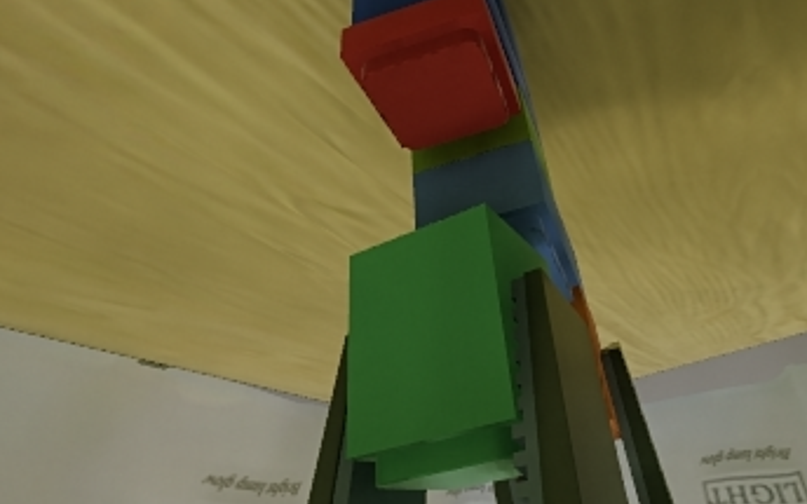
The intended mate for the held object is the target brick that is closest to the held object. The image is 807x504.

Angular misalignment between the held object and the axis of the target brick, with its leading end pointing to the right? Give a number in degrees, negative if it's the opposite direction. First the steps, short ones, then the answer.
Leading end at (454, 258)
30 mm back along its center line: (469, 398)
If it were straight, that would be at (468, 397)
The difference has a component of 0.7 px to the right
At about 5.3 px/mm, that's 0.7 / 5.3 = 0.1 mm
Its tail end leans asin(0.1 / 30) = 0° that way
So: 0
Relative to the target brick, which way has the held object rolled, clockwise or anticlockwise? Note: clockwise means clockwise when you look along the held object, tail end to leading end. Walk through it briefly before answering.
Across its leading end, its midline runs from (394, 280) to (520, 234)
Matched to the target brick, that would run from (387, 275) to (524, 240)
So it's rolled about 11° anticlockwise
So: anticlockwise
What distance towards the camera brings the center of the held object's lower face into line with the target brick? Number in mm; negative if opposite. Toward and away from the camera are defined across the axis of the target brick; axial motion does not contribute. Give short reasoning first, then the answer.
Leading end at (454, 258), target brick at (439, 102)
Gap along the axis ≈ 29.5 mm
Pushed straight on, it lands at (444, 156)
Its miss has a component of 53.3 px further from the camera
Scale that way ≈ 2.86 px/mm
Offset = 53.3 / 2.86 = 18.6 mm
So: 18.6
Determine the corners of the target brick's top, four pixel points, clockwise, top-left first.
(355, 77), (479, 37), (513, 124), (408, 154)
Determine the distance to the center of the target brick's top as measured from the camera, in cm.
12.3 cm
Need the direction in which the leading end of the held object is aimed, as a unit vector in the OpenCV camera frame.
[-0.13, -0.83, 0.54]
